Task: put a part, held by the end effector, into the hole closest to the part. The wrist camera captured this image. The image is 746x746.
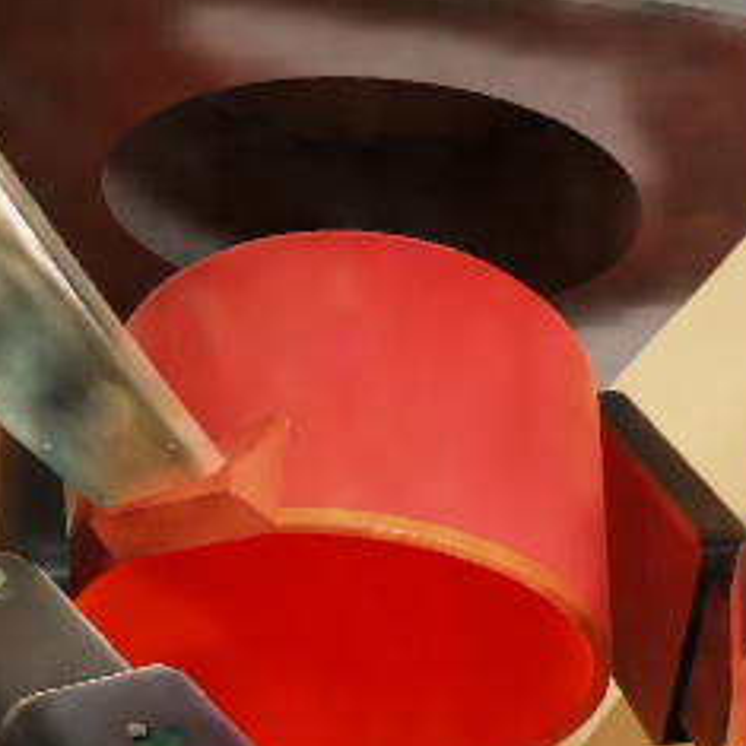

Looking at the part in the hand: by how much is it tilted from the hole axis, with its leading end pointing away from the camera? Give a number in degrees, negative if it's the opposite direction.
+18
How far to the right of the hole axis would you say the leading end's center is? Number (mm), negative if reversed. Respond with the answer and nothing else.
0
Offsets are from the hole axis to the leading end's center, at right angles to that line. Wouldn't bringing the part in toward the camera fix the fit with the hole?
Yes
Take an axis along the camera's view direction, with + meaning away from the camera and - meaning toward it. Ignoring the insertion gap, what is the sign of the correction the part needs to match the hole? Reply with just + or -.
-
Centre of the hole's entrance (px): [371, 213]
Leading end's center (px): [354, 377]
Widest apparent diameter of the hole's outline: 542 px
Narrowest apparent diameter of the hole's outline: 235 px
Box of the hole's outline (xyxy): [101, 76, 642, 315]
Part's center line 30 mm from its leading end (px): [332, 626]
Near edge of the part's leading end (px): [365, 220]
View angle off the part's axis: 52°
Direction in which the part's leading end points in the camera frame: [0.17, -0.77, 0.61]
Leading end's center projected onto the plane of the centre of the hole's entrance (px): [361, 278]
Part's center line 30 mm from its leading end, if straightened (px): [328, 657]
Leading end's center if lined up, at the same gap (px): [363, 319]
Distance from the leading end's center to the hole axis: 17 mm
